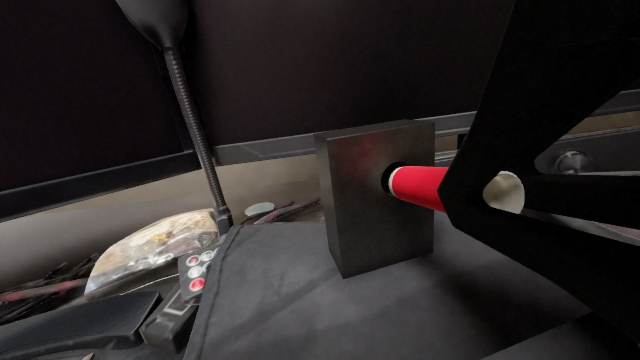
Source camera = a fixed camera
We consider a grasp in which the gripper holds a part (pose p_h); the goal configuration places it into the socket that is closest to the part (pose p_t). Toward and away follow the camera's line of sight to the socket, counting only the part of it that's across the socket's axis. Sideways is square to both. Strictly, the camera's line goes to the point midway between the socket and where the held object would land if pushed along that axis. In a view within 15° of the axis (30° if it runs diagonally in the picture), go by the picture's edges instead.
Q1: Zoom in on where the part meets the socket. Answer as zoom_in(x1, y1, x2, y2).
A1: zoom_in(370, 110, 550, 290)
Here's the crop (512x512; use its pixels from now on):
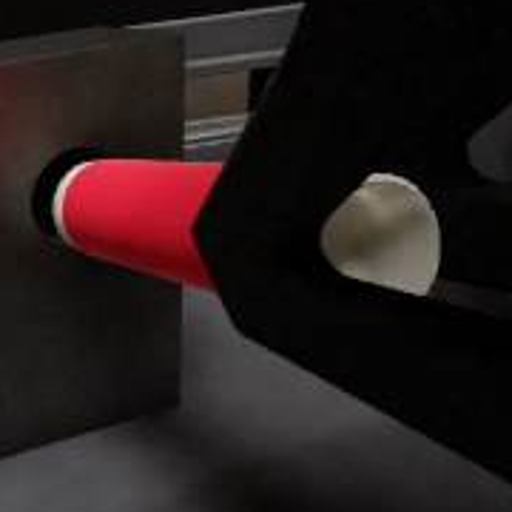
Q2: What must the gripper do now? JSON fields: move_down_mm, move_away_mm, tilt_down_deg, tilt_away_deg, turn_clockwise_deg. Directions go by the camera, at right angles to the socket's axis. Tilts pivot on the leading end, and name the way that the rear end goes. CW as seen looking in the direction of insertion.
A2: {"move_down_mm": -0.4, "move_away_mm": 3.1, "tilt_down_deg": 9, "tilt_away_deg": 7, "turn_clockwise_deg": 0}
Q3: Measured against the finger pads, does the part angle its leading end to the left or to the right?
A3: right
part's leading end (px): (93, 206)
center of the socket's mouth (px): (78, 196)
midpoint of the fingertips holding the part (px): (276, 240)
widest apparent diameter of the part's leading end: 90 px
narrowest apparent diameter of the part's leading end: 82 px
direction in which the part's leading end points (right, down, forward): [-0.19, -0.08, 0.98]
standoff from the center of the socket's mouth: 10 mm
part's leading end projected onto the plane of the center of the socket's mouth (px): (65, 192)
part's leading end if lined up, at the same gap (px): (107, 210)
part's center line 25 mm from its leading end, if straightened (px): (184, 251)
